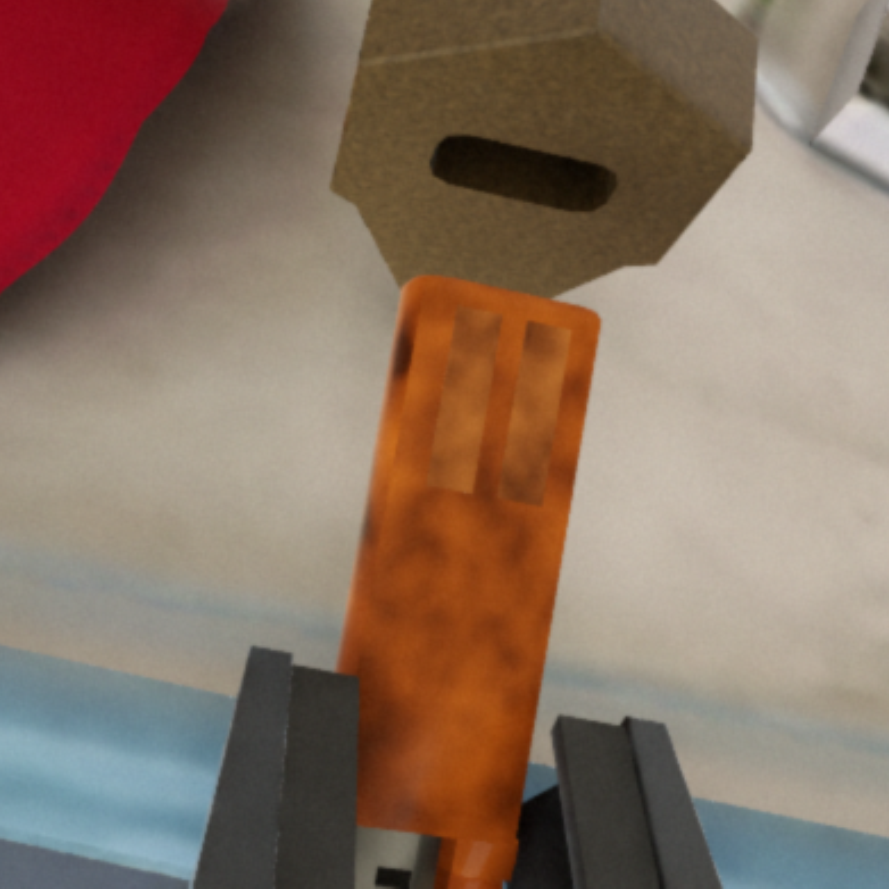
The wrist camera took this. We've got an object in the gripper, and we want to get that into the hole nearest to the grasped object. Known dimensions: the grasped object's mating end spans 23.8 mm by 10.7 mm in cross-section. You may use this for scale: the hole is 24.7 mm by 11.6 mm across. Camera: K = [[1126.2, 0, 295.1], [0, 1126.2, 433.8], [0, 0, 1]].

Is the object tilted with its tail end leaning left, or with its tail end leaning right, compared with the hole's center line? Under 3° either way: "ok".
ok
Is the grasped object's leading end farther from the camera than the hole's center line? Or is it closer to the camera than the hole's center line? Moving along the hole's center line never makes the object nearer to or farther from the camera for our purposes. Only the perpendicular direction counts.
closer
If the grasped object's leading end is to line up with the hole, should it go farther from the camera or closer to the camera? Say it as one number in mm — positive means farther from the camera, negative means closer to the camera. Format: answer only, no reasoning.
9
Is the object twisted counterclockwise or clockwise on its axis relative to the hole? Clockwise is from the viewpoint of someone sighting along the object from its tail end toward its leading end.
clockwise
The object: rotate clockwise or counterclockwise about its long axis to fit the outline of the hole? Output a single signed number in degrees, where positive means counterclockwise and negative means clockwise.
8
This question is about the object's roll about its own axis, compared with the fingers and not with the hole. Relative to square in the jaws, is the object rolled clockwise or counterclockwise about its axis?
clockwise
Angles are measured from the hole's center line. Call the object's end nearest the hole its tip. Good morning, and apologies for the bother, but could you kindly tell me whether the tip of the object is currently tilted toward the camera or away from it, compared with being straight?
Toward
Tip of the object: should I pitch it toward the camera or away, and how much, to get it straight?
Away, 18°
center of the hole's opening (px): (522, 174)
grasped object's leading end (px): (502, 297)
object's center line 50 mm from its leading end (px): (431, 715)
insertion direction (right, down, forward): [0.19, -0.91, 0.36]
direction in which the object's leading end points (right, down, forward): [0.18, -0.98, 0.06]
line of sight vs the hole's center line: 55°
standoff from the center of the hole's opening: 24 mm
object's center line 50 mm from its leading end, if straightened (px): (440, 719)
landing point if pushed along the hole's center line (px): (526, 133)
